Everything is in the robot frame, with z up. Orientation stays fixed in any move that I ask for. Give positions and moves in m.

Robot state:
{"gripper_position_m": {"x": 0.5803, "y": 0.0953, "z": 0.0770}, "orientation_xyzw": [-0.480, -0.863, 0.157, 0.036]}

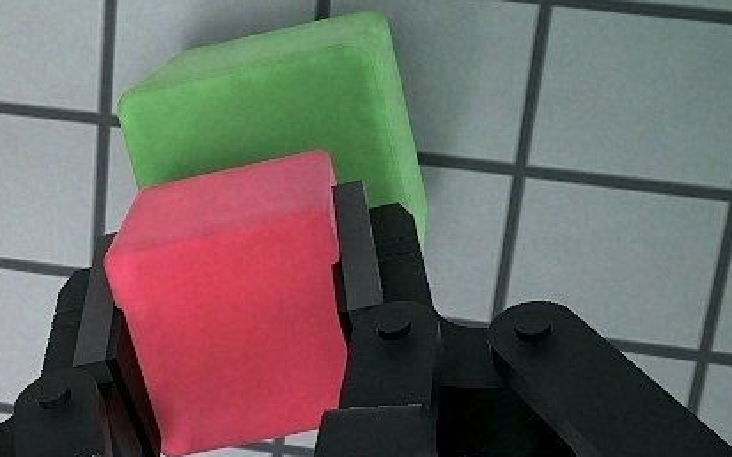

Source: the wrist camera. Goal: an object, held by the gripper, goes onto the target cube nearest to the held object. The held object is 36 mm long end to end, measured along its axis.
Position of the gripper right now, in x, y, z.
{"x": 0.5803, "y": 0.0953, "z": 0.0770}
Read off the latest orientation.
[-0.480, -0.863, 0.157, 0.036]
